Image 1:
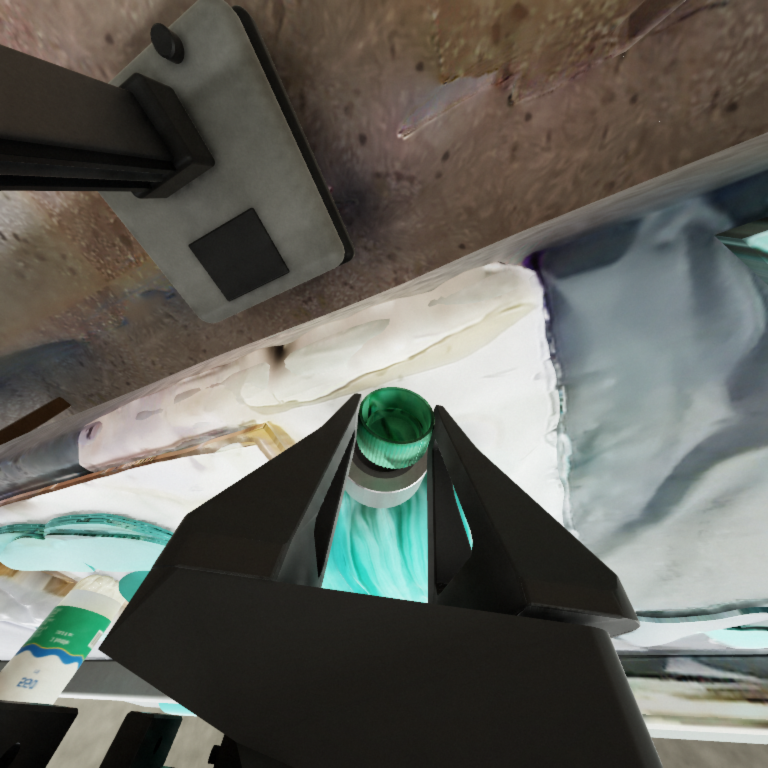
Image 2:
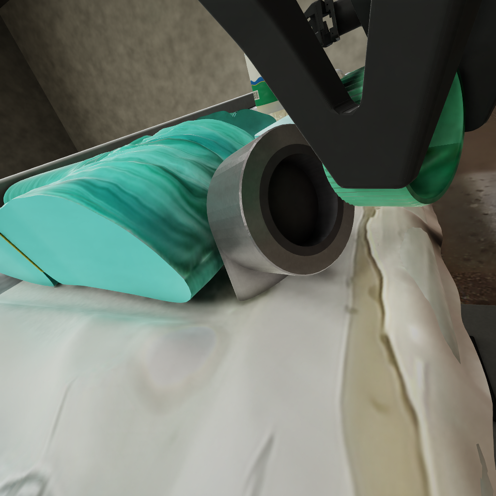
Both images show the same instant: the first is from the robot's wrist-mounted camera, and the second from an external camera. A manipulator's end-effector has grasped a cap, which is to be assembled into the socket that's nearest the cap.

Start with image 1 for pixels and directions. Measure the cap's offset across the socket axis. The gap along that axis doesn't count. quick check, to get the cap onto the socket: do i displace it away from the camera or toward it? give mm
away from the camera, 11.9 mm
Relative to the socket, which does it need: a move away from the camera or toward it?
away
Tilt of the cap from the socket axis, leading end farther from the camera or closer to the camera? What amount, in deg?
Closer, 9.0 degrees
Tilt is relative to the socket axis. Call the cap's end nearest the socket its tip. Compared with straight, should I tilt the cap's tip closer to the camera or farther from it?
Farther from the camera.
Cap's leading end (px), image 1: (391, 438)
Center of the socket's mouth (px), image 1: (384, 442)
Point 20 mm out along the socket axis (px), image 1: (387, 423)
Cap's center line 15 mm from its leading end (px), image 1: (396, 415)
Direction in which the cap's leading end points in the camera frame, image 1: [-0.11, 0.74, 0.67]
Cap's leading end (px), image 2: (359, 143)
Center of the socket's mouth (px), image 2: (305, 200)
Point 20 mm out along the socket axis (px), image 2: (353, 189)
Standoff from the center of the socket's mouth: 28.3 mm
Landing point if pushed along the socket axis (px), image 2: (287, 171)
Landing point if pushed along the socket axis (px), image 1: (386, 464)
